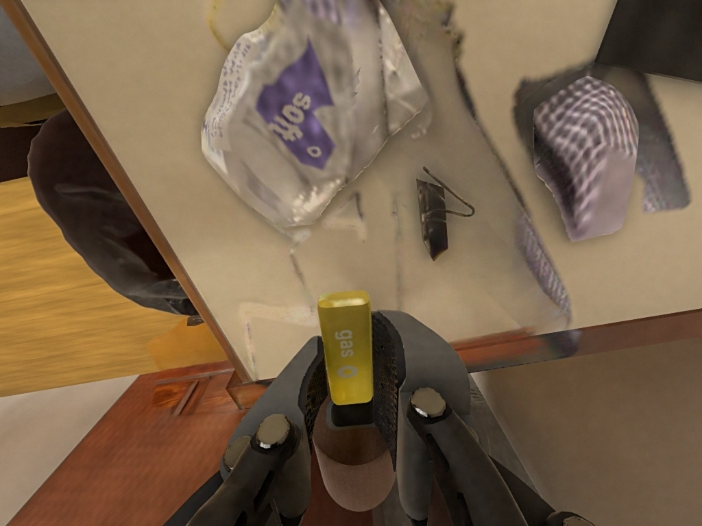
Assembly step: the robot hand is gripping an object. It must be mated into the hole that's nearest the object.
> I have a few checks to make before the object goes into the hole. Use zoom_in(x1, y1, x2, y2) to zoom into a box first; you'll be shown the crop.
zoom_in(260, 250, 500, 490)
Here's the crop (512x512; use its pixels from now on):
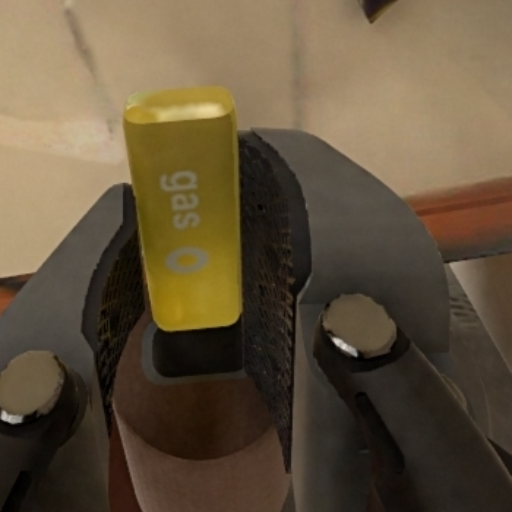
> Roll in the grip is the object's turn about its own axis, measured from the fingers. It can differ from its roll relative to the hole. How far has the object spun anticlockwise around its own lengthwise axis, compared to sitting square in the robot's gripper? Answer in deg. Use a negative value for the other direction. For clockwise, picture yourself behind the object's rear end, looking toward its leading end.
0
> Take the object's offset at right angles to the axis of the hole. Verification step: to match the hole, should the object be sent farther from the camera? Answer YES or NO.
NO
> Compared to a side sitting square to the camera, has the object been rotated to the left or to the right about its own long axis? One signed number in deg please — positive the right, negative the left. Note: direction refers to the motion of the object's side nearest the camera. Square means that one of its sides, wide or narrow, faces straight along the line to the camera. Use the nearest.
-1
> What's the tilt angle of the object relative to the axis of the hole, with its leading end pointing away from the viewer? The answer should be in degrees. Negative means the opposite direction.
0
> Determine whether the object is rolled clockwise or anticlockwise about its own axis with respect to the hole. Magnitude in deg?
0°
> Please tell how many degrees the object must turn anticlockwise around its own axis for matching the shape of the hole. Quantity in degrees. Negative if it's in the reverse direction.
0
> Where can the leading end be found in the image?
(197, 310)
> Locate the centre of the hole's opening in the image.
(200, 345)
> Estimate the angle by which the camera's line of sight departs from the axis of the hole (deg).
30°
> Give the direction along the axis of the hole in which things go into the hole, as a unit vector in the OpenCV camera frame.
[0.06, 0.89, 0.45]
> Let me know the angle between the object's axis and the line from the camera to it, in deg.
34°
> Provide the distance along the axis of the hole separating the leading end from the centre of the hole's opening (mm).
3.0 mm
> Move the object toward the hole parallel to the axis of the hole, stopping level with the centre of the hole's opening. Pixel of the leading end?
(198, 317)
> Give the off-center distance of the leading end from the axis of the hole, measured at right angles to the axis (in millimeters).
6.6 mm
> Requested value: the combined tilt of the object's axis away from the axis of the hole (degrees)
0°
